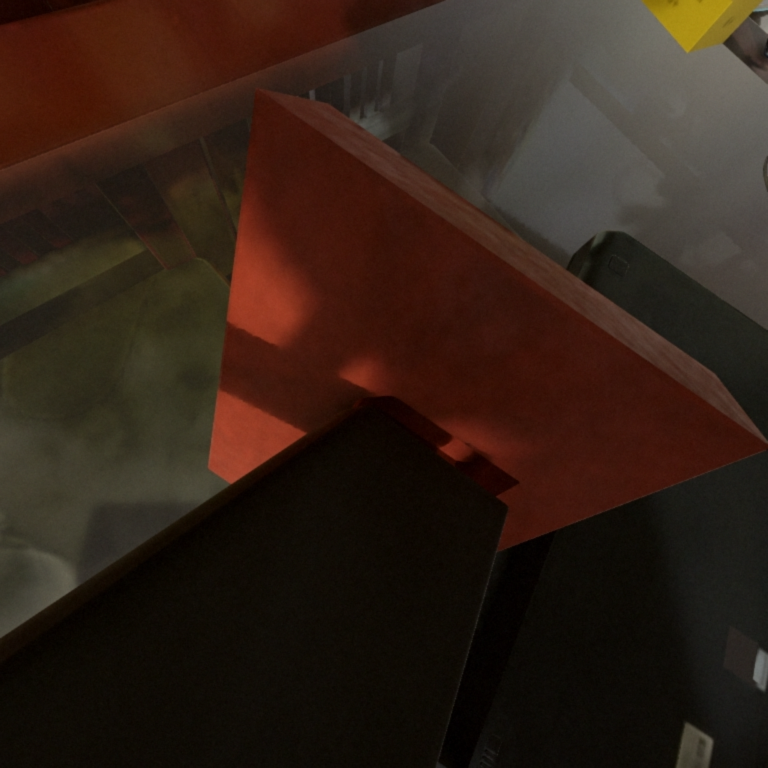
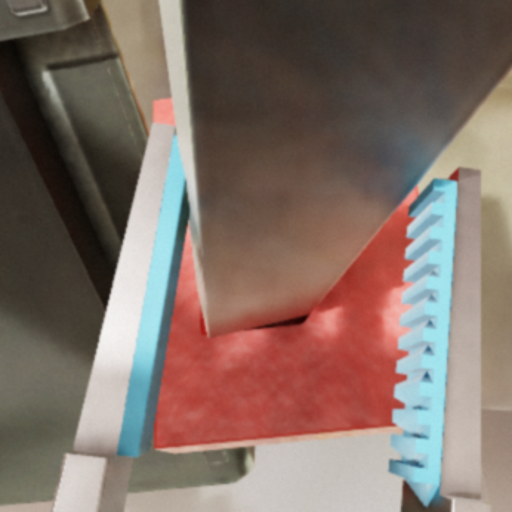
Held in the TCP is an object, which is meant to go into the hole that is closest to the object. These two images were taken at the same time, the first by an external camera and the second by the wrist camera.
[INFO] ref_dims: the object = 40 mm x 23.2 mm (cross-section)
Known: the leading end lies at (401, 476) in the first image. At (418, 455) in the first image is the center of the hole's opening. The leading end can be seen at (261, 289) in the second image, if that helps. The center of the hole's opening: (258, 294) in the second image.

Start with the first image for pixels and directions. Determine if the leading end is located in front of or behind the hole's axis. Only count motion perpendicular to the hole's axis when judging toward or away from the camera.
In front
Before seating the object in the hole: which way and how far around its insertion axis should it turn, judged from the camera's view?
clockwise 10°
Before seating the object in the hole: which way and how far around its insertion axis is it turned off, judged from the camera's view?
counterclockwise 10°
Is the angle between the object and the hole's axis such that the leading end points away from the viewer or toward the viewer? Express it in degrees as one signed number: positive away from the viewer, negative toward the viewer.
10
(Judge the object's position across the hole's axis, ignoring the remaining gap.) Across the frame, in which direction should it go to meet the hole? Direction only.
right
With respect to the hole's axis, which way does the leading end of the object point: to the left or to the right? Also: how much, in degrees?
Right, 11°
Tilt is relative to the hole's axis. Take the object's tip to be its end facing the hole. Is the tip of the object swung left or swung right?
It's swung right.
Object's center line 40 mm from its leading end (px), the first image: (251, 663)
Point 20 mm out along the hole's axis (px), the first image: (390, 527)
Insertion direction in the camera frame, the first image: [0.37, -0.55, 0.75]
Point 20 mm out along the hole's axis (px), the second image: (246, 276)
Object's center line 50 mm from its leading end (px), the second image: (273, 252)
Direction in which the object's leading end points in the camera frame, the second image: [-0.10, 0.29, 0.95]
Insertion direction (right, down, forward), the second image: [0.14, 0.37, 0.92]
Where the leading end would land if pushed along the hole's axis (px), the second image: (266, 297)
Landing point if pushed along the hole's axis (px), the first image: (413, 447)
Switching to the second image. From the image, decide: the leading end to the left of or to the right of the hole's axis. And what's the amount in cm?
Right, 0.26 cm
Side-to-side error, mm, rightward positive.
2.6 mm
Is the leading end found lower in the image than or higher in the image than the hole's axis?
Lower
